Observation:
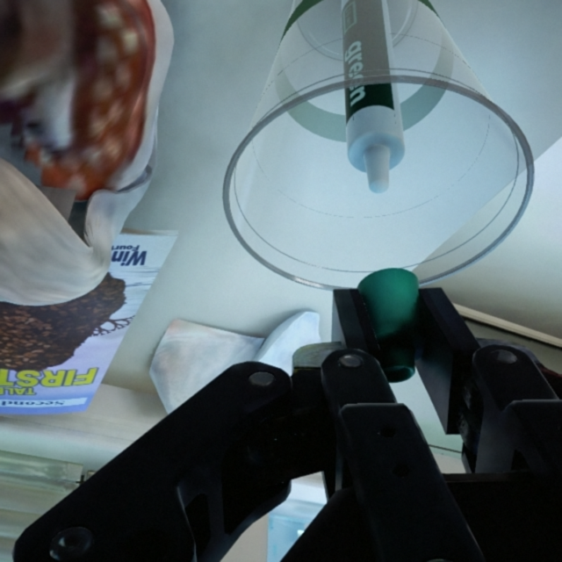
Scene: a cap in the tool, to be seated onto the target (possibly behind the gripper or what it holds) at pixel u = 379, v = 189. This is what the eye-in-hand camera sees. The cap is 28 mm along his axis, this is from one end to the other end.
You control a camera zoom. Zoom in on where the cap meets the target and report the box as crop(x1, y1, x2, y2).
crop(240, 120, 540, 420)
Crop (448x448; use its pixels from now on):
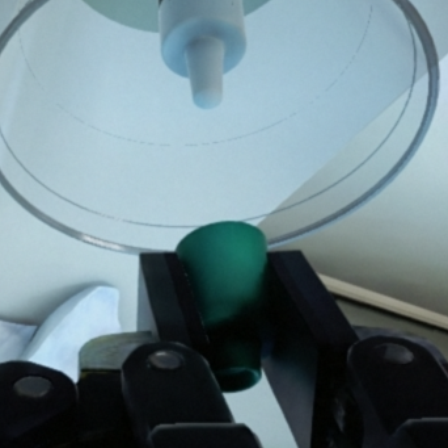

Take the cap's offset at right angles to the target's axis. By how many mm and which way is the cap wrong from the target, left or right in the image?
1 mm left

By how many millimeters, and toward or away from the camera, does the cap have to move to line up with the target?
7 mm toward the camera.

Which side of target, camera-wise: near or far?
Far.
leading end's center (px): [219, 246]
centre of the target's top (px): [208, 104]
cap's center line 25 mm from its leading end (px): [230, 367]
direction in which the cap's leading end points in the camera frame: [0.02, -0.81, 0.58]
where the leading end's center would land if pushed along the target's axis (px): [207, 128]
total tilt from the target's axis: 1 degree
